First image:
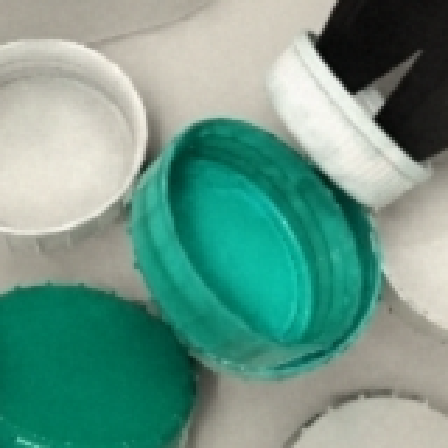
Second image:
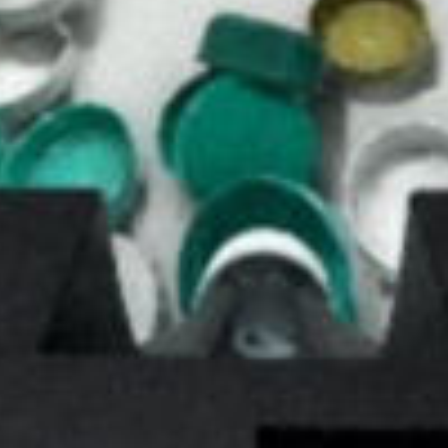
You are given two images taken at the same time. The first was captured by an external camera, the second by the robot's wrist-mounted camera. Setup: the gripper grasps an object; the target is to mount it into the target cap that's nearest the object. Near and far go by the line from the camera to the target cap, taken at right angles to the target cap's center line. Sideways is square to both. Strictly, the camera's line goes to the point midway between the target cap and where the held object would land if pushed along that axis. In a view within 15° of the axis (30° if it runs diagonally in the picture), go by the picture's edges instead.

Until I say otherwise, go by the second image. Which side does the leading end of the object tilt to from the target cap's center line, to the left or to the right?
Left
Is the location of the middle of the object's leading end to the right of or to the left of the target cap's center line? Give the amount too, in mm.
Right, 5.9 mm
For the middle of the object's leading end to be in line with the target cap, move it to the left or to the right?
Left
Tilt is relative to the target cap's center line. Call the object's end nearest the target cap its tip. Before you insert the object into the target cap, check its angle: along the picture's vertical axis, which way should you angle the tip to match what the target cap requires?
Down
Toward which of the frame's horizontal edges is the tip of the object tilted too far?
Toward the top edge
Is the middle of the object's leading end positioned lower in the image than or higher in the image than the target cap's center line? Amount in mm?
Higher, 2.0 mm
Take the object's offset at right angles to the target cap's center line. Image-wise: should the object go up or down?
Down
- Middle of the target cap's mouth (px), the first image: [270, 228]
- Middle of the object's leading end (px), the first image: [319, 144]
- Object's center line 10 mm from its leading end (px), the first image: [369, 99]
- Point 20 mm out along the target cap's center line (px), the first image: [362, 166]
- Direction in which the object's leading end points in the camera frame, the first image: [-0.68, 0.61, 0.41]
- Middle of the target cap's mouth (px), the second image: [259, 281]
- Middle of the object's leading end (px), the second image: [266, 294]
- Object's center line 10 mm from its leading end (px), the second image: [264, 328]
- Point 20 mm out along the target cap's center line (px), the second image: [232, 309]
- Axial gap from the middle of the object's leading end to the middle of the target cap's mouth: 16.1 mm
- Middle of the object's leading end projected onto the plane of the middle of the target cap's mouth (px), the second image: [284, 273]
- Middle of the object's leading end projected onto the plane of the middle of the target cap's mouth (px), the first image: [249, 195]
